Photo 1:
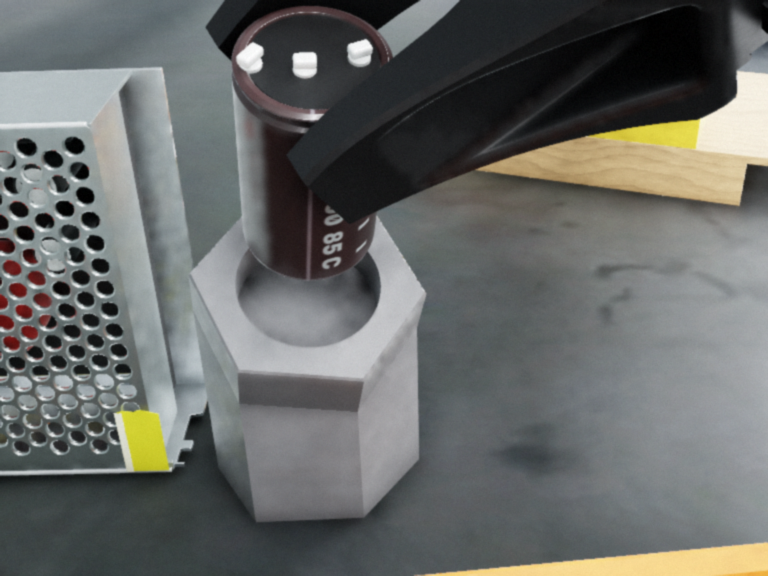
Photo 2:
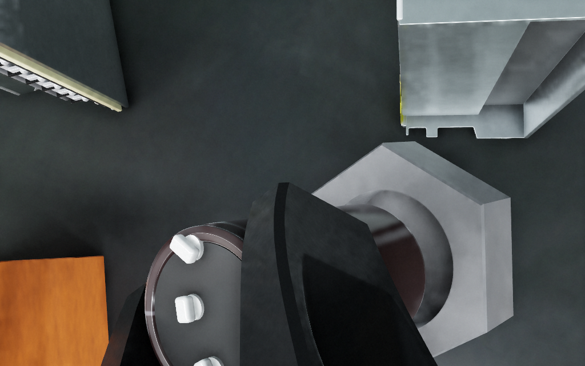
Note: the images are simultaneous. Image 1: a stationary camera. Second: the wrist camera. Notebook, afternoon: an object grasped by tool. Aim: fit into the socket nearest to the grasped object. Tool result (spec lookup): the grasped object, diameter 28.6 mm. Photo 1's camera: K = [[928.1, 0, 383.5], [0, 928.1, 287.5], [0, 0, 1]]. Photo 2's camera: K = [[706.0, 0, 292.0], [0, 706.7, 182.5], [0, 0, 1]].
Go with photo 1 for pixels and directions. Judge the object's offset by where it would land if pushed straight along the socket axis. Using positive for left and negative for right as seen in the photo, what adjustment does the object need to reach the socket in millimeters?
-1 mm
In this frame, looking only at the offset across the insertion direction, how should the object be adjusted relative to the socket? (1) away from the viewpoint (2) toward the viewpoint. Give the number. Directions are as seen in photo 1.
2
